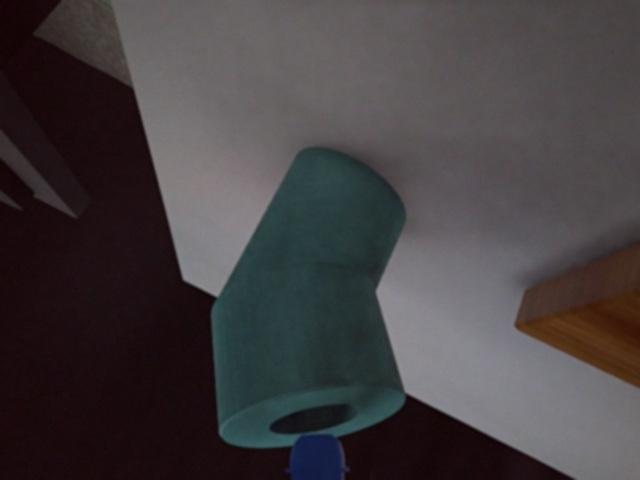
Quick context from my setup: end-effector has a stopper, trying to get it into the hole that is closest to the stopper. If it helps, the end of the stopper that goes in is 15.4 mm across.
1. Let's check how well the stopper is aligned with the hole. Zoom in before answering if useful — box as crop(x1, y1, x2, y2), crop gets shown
crop(210, 290, 400, 480)
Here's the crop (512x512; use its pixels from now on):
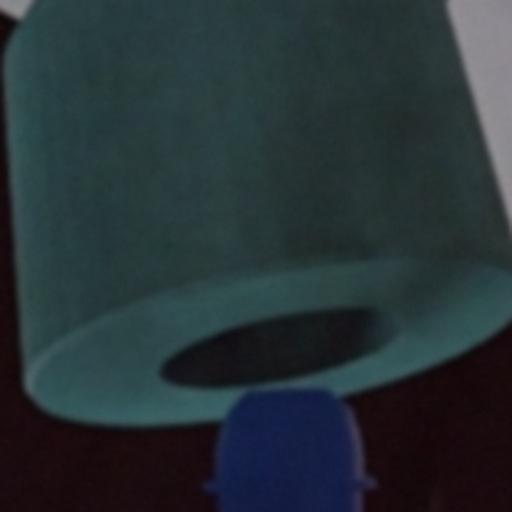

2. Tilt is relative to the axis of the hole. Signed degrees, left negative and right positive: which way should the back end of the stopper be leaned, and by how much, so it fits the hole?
+10°

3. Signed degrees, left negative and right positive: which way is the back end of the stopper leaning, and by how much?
-10°

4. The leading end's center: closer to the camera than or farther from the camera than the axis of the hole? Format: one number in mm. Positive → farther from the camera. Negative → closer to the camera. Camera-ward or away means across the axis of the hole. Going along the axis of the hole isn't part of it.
0

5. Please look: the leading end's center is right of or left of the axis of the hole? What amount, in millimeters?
0 mm

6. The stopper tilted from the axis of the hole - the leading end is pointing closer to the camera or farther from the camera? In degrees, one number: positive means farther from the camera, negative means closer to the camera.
-10
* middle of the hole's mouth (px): [283, 351]
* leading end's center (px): [288, 390]
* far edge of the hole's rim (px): [289, 381]
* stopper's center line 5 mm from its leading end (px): [289, 461]
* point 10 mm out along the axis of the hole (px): [308, 487]
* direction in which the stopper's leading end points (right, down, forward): [-0.02, -0.91, 0.42]
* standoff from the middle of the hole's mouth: 3 mm
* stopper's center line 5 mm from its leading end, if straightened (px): [300, 459]
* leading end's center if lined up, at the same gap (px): [290, 390]
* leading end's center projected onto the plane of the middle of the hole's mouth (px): [281, 351]
